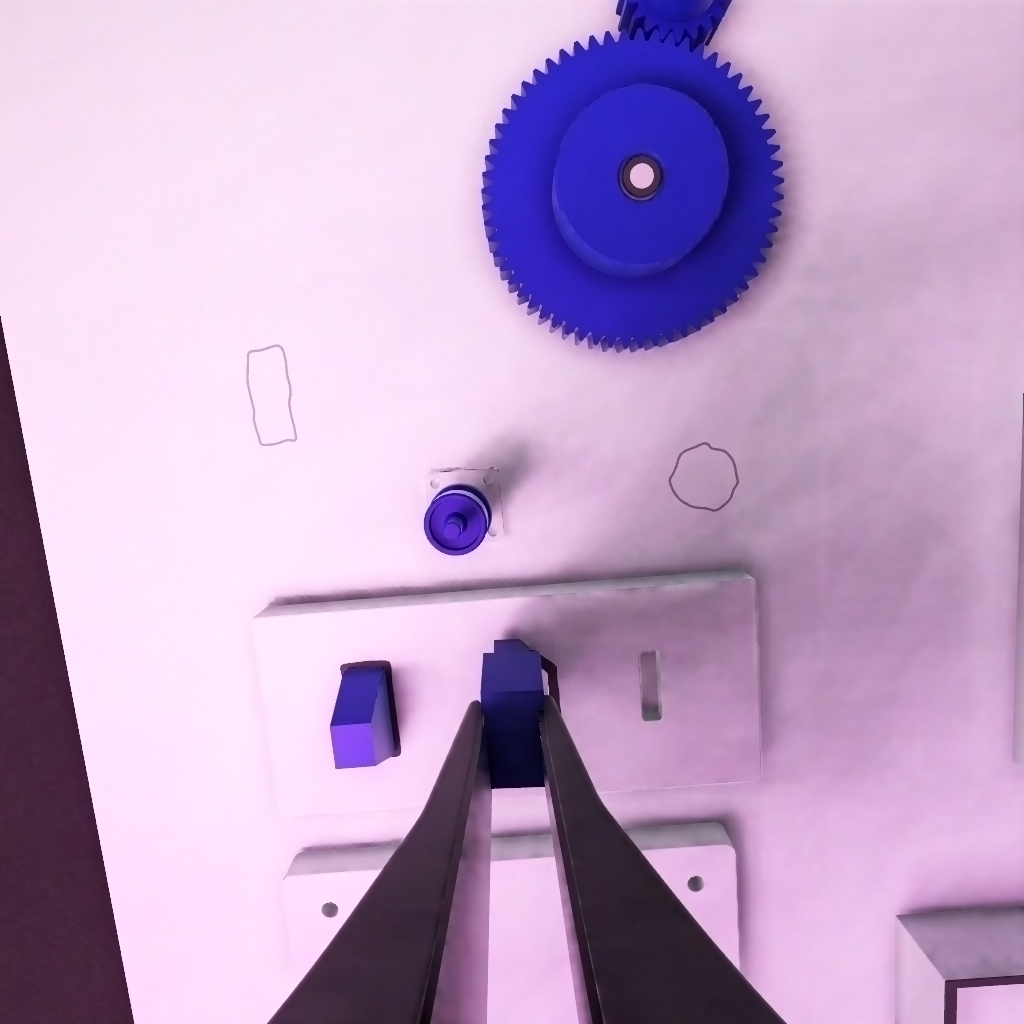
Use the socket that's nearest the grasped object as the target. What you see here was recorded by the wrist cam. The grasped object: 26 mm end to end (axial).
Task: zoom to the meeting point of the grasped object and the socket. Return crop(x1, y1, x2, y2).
crop(410, 520, 640, 750)
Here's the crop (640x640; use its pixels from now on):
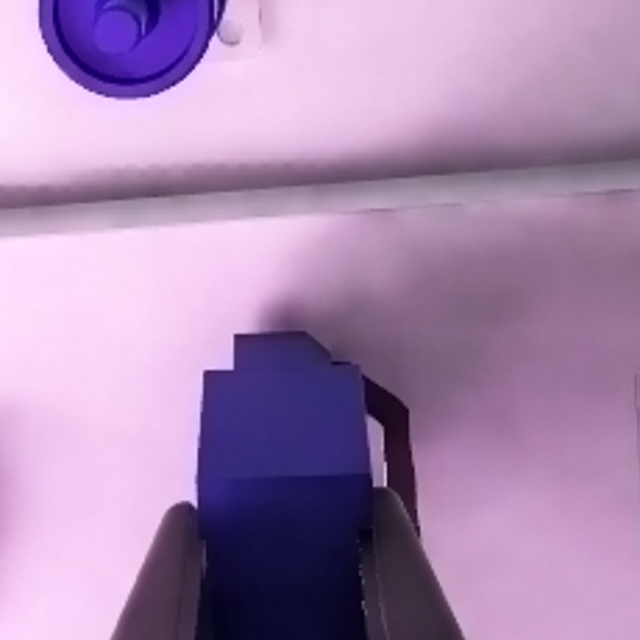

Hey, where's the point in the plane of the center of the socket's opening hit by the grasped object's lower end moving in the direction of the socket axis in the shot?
[285, 414]

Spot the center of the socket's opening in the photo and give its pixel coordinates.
[330, 494]

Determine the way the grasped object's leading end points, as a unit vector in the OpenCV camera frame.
[-0.01, -0.26, 0.97]

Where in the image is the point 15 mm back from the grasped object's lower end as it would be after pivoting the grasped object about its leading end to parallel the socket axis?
[285, 502]

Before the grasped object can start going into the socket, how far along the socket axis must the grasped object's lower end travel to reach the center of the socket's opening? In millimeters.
2.1 mm

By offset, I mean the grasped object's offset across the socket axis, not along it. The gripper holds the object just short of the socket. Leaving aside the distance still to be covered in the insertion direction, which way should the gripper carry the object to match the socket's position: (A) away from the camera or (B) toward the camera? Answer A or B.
A

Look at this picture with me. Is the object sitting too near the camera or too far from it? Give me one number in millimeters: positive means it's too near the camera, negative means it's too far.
+7.1 mm

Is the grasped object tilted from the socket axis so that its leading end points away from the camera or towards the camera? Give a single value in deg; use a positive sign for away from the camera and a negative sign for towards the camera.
-6

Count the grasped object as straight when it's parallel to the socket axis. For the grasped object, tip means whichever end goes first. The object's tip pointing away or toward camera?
toward

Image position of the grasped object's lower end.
[285, 423]
